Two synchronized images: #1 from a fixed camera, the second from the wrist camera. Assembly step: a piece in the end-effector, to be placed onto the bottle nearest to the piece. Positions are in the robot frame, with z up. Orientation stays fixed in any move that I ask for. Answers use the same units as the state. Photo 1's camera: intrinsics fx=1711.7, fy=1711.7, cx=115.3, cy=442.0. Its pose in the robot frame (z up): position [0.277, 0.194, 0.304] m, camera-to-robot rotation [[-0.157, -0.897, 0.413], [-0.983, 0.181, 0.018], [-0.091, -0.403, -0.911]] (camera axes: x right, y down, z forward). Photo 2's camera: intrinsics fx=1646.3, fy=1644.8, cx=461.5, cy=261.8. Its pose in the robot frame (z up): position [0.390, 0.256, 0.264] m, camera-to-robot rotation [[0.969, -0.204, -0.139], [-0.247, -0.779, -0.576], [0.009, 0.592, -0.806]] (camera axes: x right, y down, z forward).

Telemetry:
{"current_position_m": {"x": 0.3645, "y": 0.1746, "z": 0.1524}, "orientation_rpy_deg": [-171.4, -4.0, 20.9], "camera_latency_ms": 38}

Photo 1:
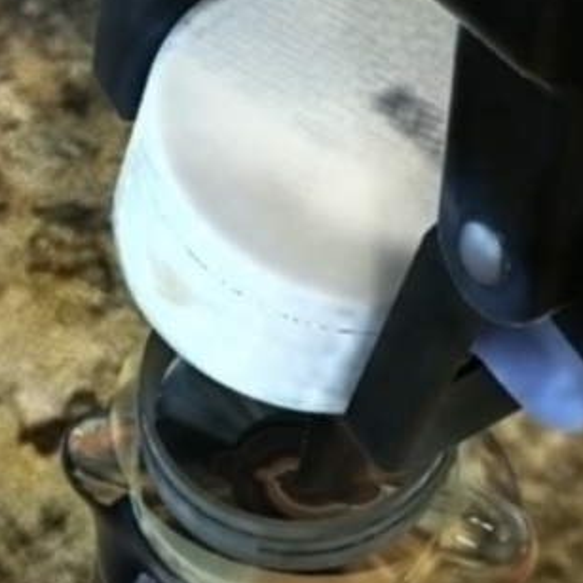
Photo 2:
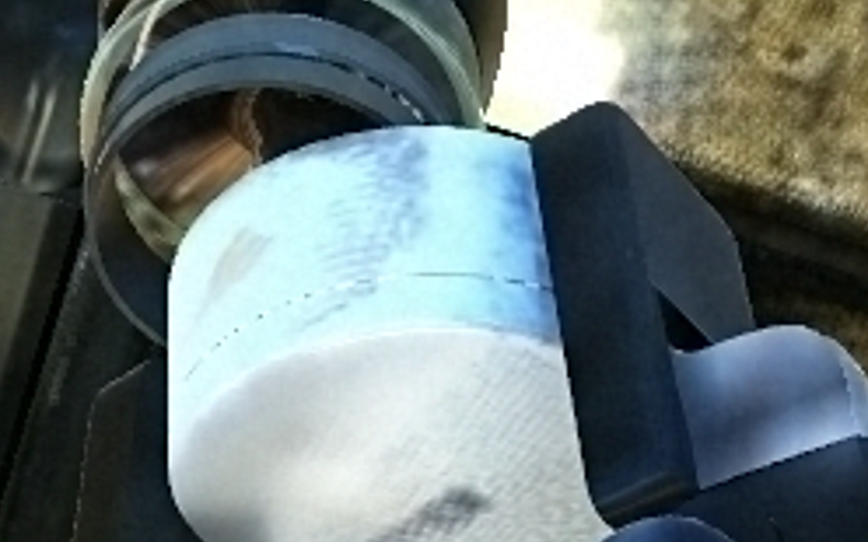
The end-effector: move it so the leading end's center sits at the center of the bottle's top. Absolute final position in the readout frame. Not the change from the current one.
{"x": 0.3525, "y": 0.1783, "z": 0.1448}
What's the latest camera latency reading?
38 ms
